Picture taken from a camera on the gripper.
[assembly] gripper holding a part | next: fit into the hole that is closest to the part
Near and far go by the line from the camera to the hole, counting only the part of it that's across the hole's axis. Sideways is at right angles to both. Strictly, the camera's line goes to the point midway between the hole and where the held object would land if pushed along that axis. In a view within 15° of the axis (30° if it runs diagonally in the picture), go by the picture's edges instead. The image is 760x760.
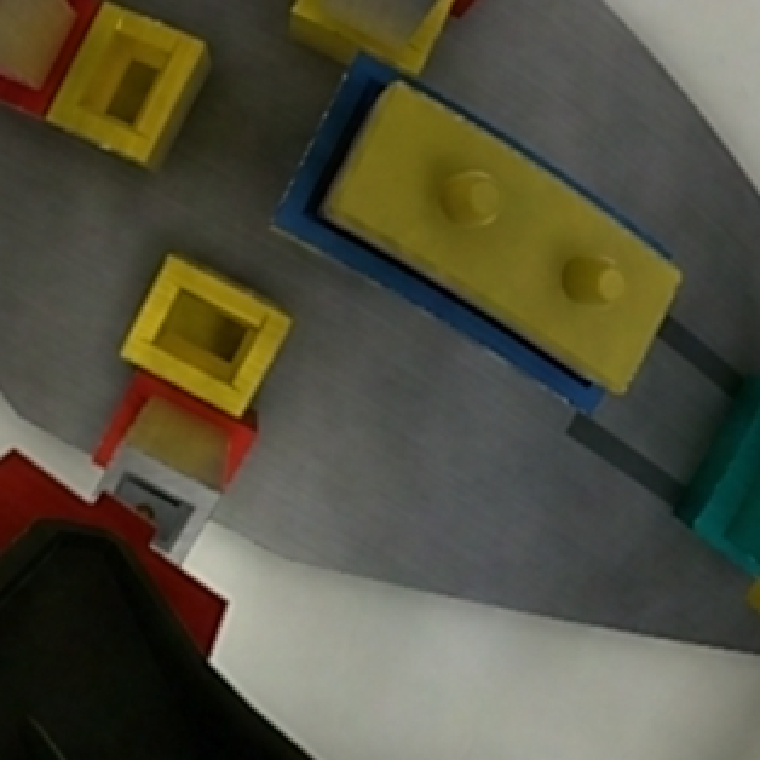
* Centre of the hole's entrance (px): (147, 512)
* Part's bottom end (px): (126, 515)
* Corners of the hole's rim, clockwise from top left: (126, 472), (192, 508), (167, 550), (103, 516)
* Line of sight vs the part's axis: 31°
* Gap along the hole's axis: 11 mm
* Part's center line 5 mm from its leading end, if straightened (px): (121, 525)
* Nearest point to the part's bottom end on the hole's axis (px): (138, 534)

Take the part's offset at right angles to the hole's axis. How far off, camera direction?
3 mm too close to the camera.

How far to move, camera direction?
3 mm away from the camera.

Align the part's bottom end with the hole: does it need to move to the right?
Yes

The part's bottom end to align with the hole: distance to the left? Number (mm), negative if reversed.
-3

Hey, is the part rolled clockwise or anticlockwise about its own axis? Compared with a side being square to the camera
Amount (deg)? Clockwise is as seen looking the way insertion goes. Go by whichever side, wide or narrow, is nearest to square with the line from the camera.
Clockwise, 1°

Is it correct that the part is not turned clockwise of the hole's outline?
No
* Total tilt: 8°
